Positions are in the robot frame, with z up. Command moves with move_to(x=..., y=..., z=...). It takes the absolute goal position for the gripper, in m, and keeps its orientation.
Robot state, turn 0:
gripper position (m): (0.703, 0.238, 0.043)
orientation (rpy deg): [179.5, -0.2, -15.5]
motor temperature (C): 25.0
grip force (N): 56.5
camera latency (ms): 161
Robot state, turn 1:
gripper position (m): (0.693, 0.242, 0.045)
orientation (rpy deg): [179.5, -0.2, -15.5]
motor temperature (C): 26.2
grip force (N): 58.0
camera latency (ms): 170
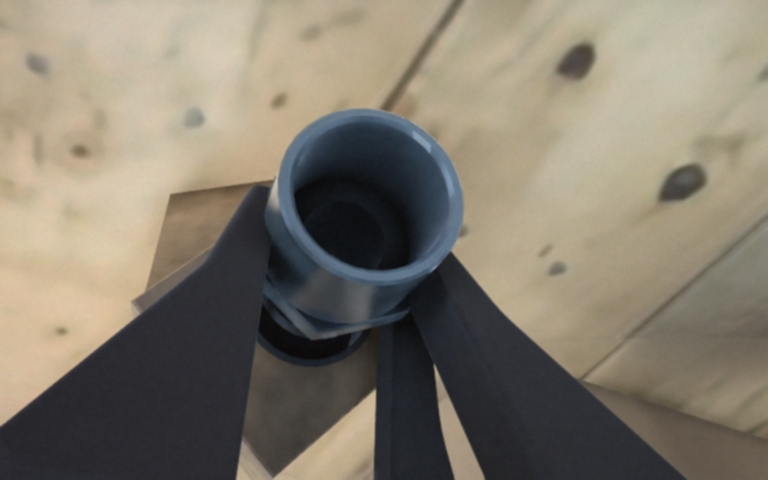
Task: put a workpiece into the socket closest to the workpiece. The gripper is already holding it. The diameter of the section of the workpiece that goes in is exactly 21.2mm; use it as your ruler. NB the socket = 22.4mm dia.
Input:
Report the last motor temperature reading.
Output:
26.2 C
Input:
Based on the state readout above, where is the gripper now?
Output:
(0.693, 0.242, 0.045)
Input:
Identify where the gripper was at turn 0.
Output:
(0.703, 0.238, 0.043)
